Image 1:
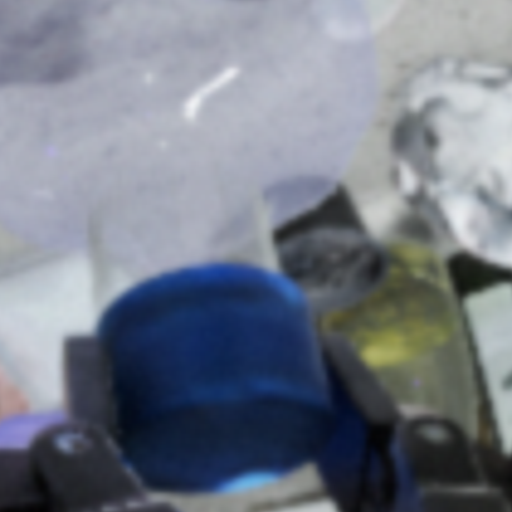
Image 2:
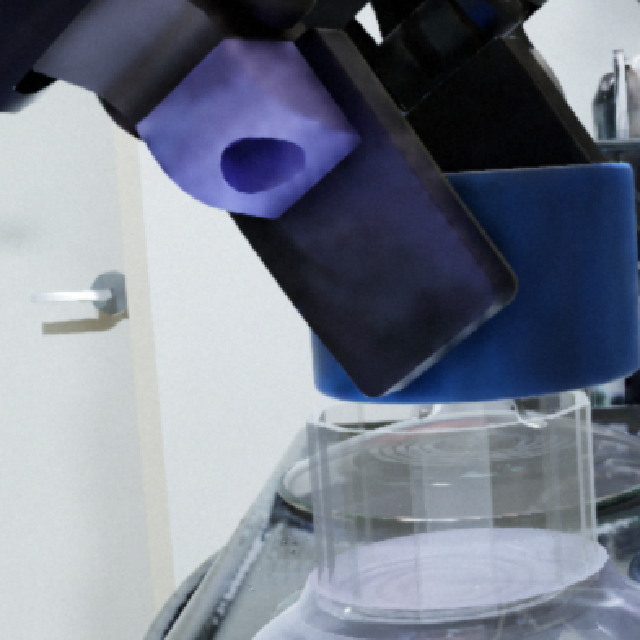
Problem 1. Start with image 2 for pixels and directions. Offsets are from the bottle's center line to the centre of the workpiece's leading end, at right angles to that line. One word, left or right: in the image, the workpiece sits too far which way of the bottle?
right
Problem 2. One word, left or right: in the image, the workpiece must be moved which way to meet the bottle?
left
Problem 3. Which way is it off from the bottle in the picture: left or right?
Right
